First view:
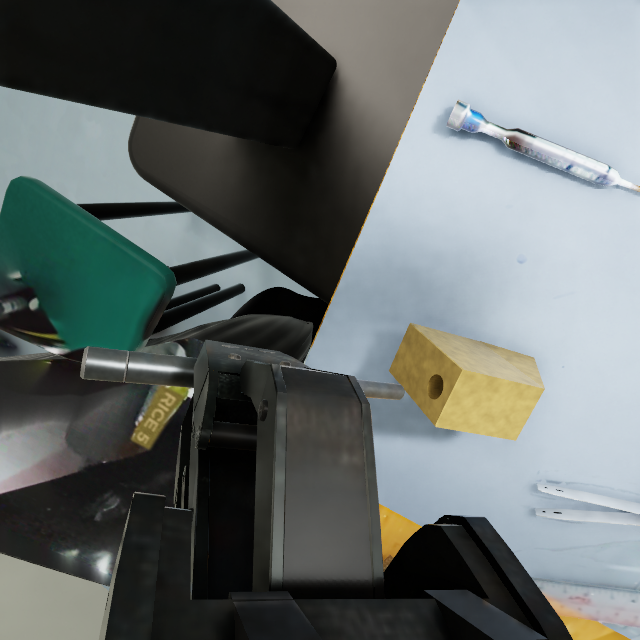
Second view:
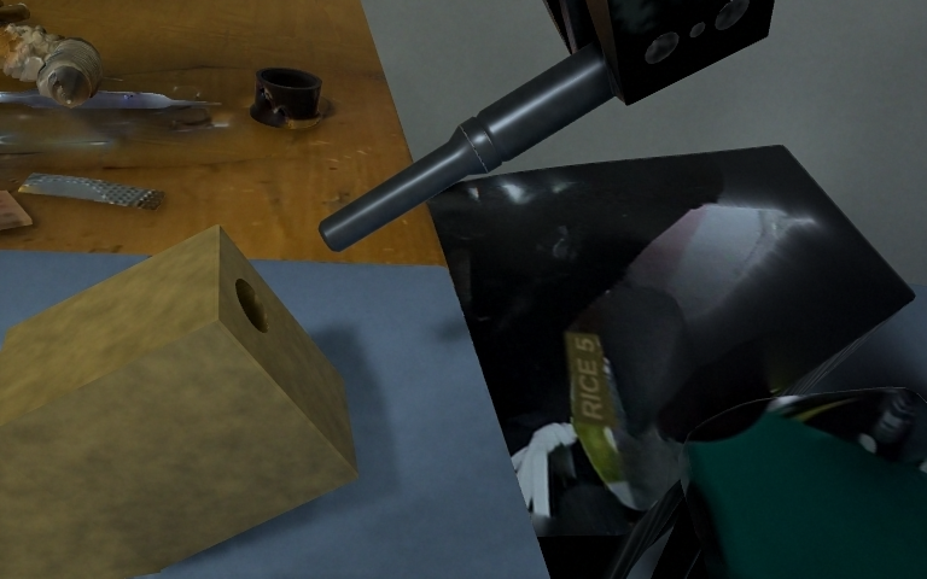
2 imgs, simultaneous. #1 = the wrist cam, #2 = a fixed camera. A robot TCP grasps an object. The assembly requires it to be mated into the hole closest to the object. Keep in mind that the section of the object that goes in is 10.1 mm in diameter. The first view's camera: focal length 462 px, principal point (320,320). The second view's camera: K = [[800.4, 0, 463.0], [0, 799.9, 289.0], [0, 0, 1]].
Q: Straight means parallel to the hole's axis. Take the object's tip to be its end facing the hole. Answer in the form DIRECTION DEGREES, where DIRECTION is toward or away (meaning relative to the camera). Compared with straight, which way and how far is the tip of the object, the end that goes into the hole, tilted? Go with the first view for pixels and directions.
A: away 2.0

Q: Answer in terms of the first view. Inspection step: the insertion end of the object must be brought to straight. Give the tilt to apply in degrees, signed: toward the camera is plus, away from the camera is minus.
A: 2.0°

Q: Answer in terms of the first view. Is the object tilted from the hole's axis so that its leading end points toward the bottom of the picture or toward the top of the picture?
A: up

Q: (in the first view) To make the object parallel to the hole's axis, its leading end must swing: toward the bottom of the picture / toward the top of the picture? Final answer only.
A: down

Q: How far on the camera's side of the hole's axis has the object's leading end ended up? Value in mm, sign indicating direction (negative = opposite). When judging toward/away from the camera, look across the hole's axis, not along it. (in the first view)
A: 0.9

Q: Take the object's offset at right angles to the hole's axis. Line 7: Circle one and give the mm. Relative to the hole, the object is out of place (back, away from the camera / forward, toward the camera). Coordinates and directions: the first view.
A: Forward, toward the camera, 0.9 mm
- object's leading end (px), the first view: (400,392)
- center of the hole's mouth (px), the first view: (435,386)
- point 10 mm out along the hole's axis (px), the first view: (416,382)
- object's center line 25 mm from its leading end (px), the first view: (348,387)
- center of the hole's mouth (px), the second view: (252,305)
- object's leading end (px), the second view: (326,239)
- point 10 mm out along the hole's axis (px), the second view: (301,281)
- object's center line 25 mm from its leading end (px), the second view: (443,167)
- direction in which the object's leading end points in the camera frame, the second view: [-0.86, 0.51, 0.08]
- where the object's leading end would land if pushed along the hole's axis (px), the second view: (242,280)
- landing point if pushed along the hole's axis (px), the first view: (434,398)

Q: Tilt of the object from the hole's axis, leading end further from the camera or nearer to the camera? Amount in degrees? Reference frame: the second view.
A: 0.9° nearer

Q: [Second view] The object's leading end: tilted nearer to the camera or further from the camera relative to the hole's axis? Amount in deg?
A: 0.9° nearer
